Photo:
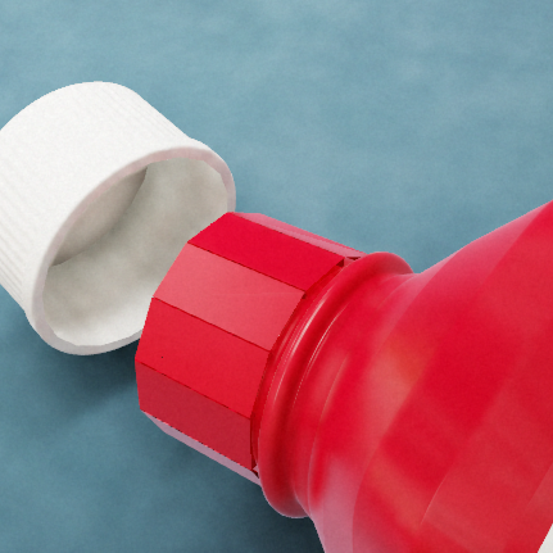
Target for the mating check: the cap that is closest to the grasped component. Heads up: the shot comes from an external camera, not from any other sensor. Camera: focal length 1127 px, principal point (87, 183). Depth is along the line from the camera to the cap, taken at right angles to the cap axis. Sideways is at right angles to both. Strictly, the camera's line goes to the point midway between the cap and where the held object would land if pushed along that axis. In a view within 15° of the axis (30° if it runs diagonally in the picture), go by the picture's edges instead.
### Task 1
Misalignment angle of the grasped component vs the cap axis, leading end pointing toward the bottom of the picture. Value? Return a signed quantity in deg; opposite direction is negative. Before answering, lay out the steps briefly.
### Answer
Leading end at (212, 322)
30 mm back along its center line: (404, 411)
If it were straight, that would be at (366, 470)
The difference has a component of 69.2 px toward the top of the picture
At about 8.06 px/mm, that's 69.2 / 8.06 = 8.6 mm
Its back end leans asin(8.6 / 30) = 17° that way, so its leading end points toward the bottom of the picture
Answer: 17

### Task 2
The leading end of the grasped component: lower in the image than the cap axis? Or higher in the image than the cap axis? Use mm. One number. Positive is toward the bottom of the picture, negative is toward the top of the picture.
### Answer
-0.4

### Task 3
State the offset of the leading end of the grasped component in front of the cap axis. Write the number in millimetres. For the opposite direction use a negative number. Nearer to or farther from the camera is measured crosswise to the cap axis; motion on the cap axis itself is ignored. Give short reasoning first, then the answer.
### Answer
Leading end at (212, 322), cap at (139, 255)
Gap along the axis ≈ 18.1 mm
Pushed straight in, it lands at (136, 249)
Its miss has a component of 5.9 px toward the viewer
Scale that way ≈ 3.79 px/mm
Offset = 5.9 / 3.79 = 1.6 mm
Answer: 1.6

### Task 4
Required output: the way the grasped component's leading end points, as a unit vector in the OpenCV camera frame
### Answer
[-0.72, -0.29, 0.63]

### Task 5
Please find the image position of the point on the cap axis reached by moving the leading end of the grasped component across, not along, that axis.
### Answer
(214, 328)
